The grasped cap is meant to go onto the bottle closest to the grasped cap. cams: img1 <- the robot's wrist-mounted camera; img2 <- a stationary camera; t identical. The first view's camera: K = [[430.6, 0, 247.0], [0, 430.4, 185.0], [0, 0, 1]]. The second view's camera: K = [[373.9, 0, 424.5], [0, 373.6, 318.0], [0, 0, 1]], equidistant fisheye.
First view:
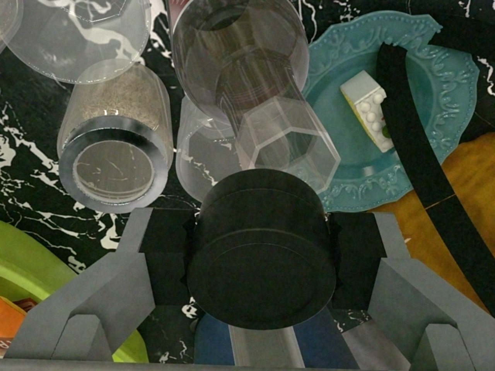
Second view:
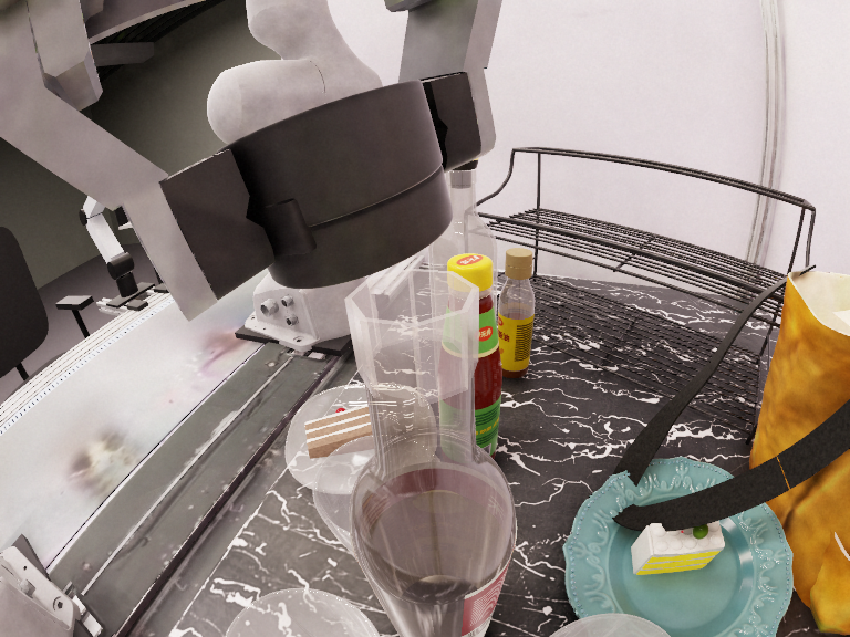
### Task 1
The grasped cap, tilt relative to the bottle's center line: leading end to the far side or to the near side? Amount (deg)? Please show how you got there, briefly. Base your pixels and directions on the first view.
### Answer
Leading end at (261, 219)
20 mm back along its center line: (260, 275)
If it were straight, that would be at (279, 276)
The difference has a component of 5.9 px to the near side
At about 2.84 px/mm, that's 5.9 / 2.84 = 2.1 mm
Its tail end leans asin(2.1 / 20) = 6° that way, so its leading end points to the far side
Answer: 6° to the far side
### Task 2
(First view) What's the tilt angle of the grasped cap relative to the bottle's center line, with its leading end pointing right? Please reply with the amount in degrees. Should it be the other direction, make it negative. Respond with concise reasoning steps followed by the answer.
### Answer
Leading end at (261, 219)
20 mm back along its center line: (260, 275)
If it were straight, that would be at (279, 276)
The difference has a component of 16.4 px left
At about 4.33 px/mm, that's 16.4 / 4.33 = 3.8 mm
Its tail end leans asin(3.8 / 20) = 11° that way, so its leading end points right
Answer: 11
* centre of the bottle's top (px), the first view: (293, 169)
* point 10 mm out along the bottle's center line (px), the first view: (302, 189)
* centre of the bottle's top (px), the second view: (411, 293)
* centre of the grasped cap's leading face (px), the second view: (359, 236)
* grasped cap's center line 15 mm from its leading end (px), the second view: (331, 155)
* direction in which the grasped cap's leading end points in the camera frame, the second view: [0.24, 0.79, 0.57]
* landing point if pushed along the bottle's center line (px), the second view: (371, 320)
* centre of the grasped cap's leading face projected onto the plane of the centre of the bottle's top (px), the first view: (250, 182)
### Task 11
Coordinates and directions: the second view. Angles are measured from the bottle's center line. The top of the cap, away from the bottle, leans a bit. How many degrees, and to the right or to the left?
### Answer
11° to the left
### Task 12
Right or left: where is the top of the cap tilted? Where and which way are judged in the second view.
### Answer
left
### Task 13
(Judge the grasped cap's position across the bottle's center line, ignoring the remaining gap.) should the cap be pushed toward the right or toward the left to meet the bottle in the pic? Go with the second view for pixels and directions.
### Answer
toward the right
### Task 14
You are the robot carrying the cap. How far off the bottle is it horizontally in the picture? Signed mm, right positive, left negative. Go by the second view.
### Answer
-8.8 mm
